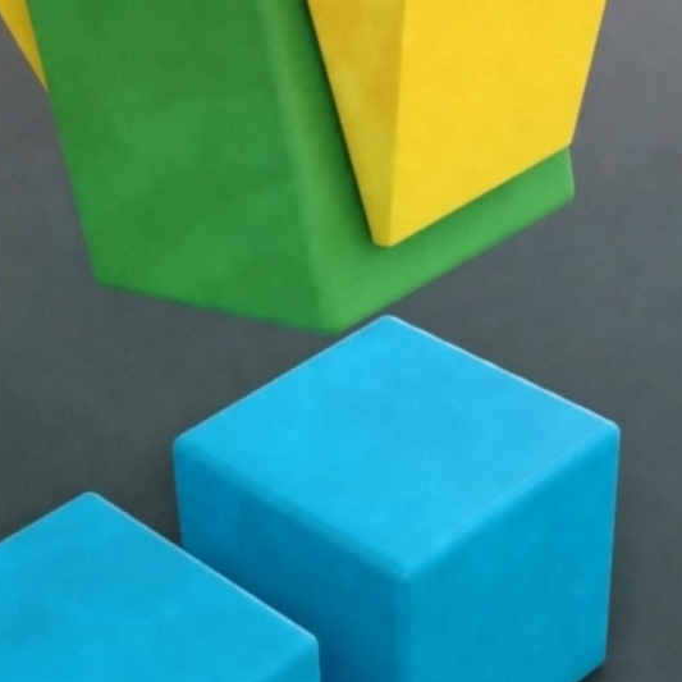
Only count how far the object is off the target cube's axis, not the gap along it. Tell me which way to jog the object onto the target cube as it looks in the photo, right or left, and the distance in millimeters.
Right, 5.0 millimeters
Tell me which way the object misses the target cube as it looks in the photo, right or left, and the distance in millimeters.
Left, 5.0 millimeters
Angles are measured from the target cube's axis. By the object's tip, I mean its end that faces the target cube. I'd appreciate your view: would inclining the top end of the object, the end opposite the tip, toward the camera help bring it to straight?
Yes
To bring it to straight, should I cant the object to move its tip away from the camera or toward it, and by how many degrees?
Tip away from the camera, 10.2°
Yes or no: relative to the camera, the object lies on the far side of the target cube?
No
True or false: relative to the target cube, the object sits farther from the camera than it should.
False
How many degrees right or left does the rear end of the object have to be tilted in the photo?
8.5° right.
